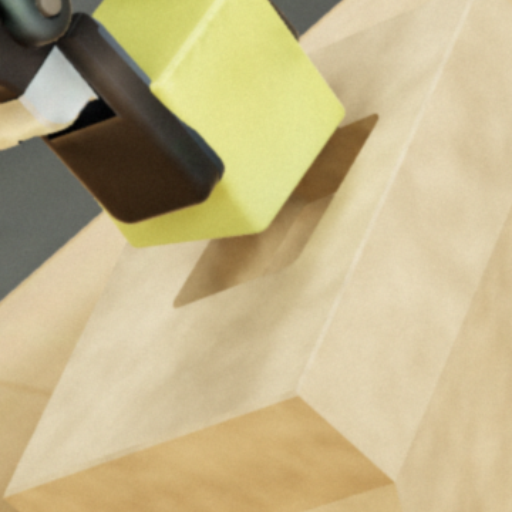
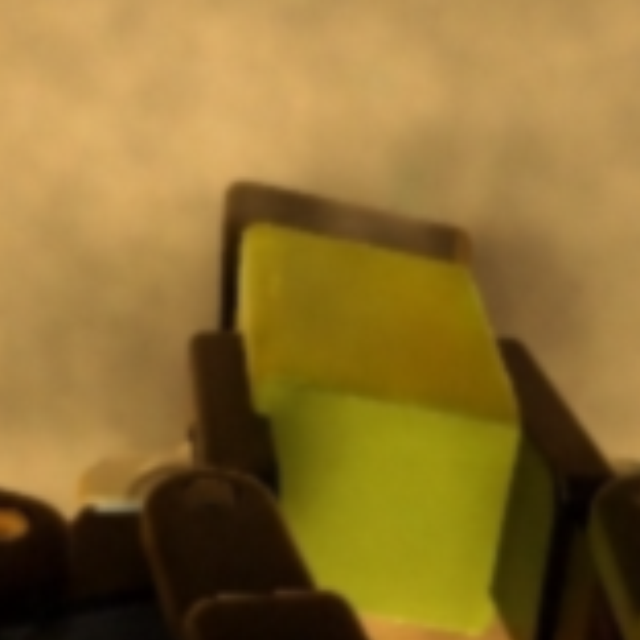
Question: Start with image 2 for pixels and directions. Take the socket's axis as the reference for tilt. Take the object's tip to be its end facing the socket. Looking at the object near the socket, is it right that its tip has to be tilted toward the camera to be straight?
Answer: No

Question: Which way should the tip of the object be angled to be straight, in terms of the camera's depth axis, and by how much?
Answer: Away from the camera, 13°

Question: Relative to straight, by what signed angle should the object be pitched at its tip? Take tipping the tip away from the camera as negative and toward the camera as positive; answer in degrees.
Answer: -13°
